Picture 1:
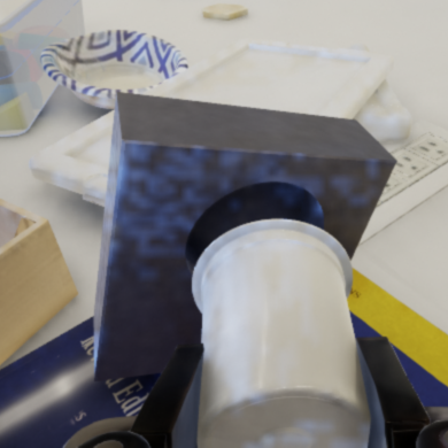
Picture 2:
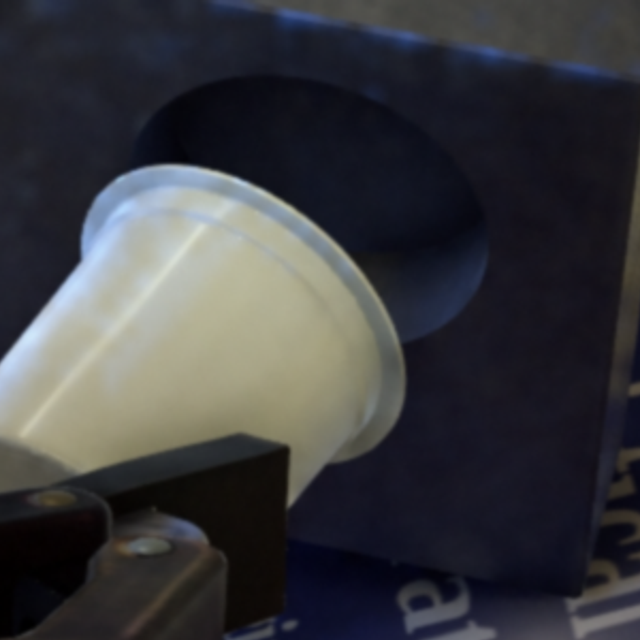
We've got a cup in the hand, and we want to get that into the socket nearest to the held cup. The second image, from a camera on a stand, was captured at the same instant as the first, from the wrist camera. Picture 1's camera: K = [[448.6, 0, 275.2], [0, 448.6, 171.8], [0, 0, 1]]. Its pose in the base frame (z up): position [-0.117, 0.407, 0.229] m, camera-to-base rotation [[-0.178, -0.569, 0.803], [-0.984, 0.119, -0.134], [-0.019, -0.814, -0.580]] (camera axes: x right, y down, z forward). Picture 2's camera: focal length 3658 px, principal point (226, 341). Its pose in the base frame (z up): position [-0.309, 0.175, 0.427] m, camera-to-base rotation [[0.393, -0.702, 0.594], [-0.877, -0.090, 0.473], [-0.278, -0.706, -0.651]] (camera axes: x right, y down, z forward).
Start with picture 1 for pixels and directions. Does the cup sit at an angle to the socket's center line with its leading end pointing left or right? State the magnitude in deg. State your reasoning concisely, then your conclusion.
Leading end at (273, 284)
30 mm back along its center line: (280, 374)
If it were straight, that would be at (311, 374)
The difference has a component of 28.5 px left
At about 4.16 px/mm, that's 28.5 / 4.16 = 6.9 mm
Its back end leans asin(6.9 / 30) = 13° that way, so its leading end points right
=> right, 13°
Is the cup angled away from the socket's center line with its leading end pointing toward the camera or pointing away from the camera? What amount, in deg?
away, 9°
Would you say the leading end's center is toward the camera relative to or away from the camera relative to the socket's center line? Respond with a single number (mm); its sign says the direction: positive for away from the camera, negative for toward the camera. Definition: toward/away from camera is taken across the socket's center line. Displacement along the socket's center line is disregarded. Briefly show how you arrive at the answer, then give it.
Picture 1: leading end at (273, 284), socket at (257, 242)
Picture 2: leading end at (242, 316), socket at (305, 217)
Let g be the gap along the axis, d the offset away from picture 1's camera, and s the offset to the right in picture 1
s ≈ -0.9 mm
In picture 1 it looks 13.2 mm out along the axis: 0.72 g + 0.69 d = 13.2
In picture 2 it looks -3.4 mm across the axis (right is positive): 0.69 d + 0.72 s = -3.4
Solving: g = 22.2 mm, d = -4.0 mm
=> -4.0
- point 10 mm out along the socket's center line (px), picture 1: (266, 262)
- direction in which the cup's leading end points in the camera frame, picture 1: [-0.06, -0.51, 0.86]
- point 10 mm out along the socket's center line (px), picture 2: (286, 270)
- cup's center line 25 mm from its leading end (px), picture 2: (139, 441)
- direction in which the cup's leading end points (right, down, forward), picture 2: [0.51, -0.62, 0.59]
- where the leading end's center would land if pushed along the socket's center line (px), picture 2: (285, 197)
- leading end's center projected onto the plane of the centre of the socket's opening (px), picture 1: (252, 235)
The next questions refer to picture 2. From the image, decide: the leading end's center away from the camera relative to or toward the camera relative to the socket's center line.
toward
